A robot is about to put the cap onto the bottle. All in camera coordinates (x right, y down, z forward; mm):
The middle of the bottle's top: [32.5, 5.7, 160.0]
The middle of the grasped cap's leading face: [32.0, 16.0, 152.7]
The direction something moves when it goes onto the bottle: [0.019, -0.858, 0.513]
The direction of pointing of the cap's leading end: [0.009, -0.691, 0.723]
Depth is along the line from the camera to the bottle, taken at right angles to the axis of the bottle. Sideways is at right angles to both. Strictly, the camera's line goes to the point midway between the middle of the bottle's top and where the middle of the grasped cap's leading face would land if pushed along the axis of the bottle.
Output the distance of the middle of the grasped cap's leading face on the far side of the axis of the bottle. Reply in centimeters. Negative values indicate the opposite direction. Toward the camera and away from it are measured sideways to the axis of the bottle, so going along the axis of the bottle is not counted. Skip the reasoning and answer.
-0.10
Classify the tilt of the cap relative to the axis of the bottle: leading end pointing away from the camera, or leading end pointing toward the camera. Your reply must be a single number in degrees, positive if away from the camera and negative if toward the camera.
15
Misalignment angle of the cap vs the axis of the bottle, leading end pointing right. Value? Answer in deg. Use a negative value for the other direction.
-4
